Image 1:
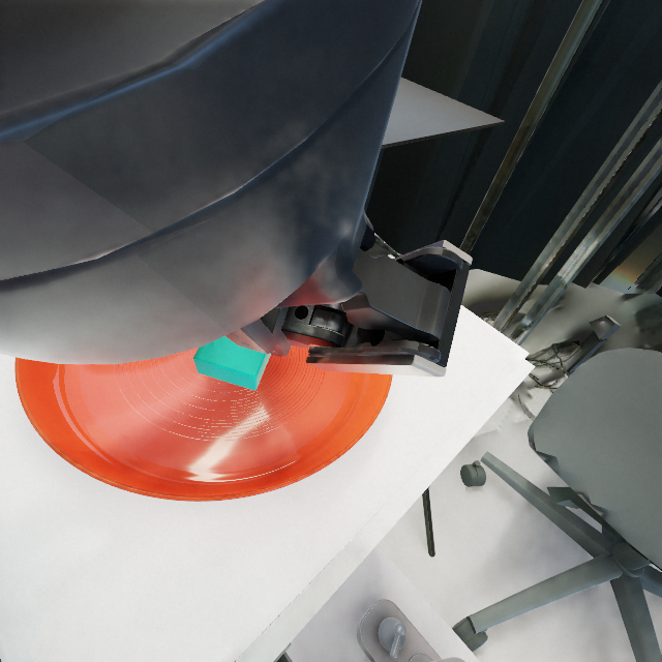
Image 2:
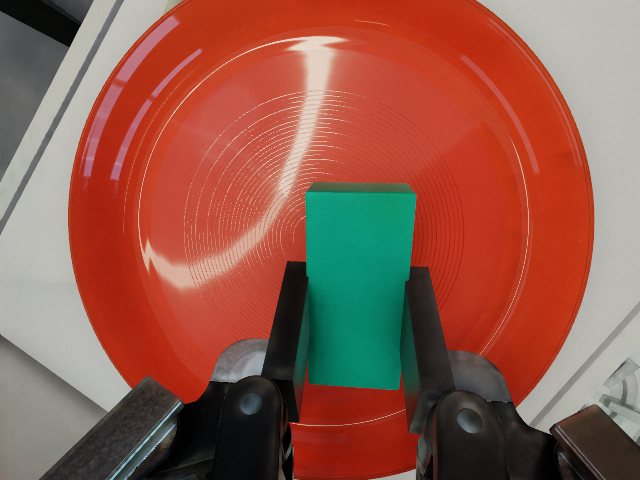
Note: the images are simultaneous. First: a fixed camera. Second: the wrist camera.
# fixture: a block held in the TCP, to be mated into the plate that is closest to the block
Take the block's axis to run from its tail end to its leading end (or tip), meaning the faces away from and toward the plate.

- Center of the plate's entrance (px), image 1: (226, 326)
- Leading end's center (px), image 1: (251, 329)
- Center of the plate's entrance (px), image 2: (311, 244)
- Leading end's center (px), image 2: (356, 277)
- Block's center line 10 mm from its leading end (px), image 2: (356, 292)
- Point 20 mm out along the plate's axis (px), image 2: (303, 252)
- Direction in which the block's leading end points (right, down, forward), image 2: [0.10, -0.33, 0.94]
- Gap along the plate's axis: 12.7 mm
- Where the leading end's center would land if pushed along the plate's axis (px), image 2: (356, 270)
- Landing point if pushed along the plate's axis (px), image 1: (249, 346)

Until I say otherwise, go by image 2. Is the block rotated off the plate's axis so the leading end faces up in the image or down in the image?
Up

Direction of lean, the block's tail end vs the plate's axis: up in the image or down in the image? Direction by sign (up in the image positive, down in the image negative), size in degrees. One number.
-13

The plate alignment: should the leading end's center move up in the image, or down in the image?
Up

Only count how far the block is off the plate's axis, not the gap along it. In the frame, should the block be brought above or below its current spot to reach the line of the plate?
Above
